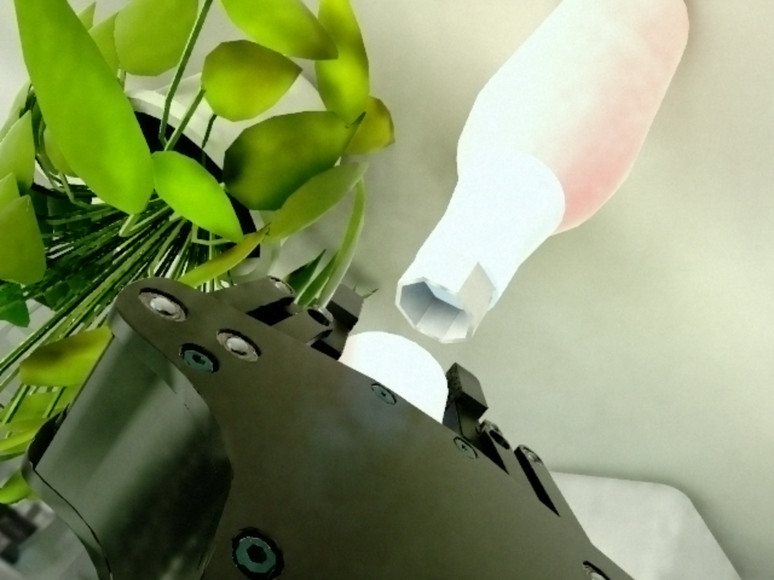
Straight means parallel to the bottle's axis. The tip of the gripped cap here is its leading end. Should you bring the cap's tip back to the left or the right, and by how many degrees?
The right, 9°
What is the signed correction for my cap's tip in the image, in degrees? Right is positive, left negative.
9°
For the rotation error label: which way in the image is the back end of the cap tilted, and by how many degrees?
Right, 9°
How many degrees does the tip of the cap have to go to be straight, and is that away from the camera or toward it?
21°, toward the camera
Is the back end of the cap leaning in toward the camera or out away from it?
toward
